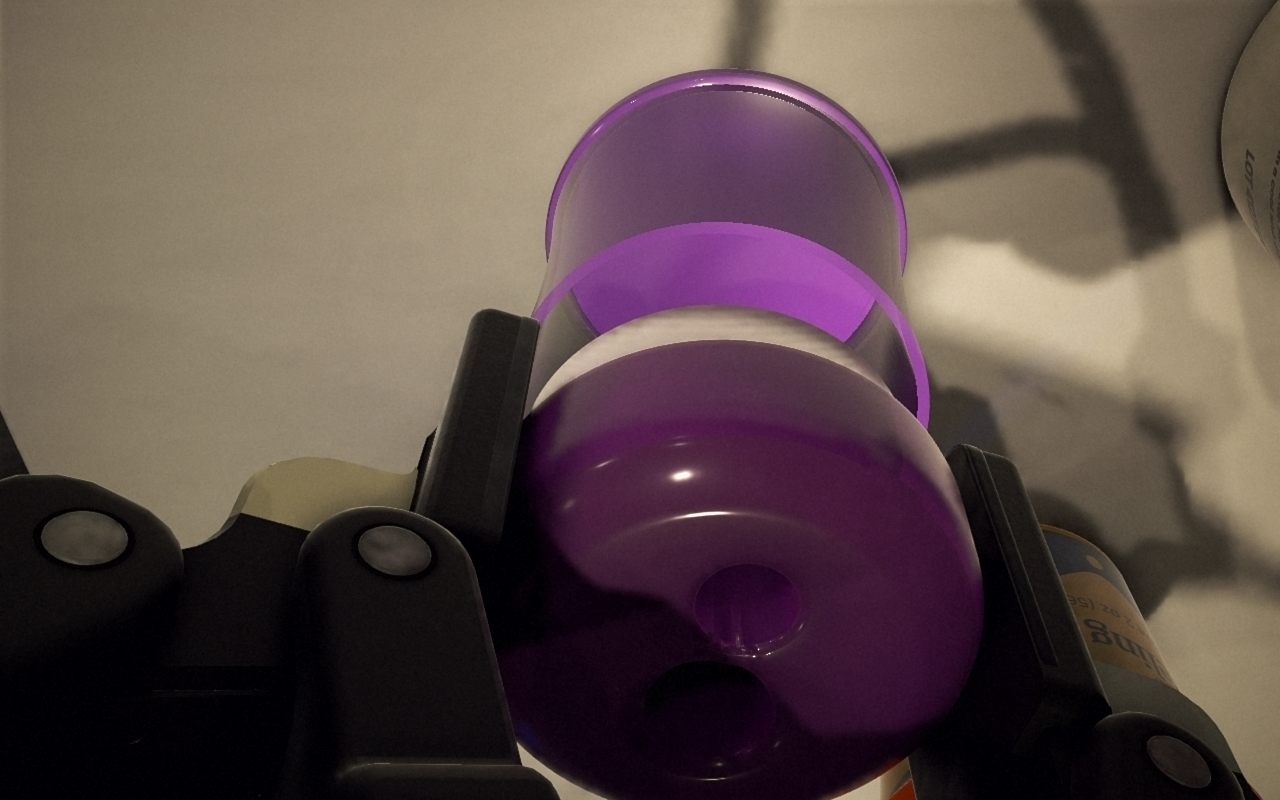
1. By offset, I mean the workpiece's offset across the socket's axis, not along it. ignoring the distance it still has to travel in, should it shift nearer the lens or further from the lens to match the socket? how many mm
nearer the lens, 4 mm
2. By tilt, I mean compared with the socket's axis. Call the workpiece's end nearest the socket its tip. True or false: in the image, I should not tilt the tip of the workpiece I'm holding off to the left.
True
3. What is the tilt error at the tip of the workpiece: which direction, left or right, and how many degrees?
Left, 3°
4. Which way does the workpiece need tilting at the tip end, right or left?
Right
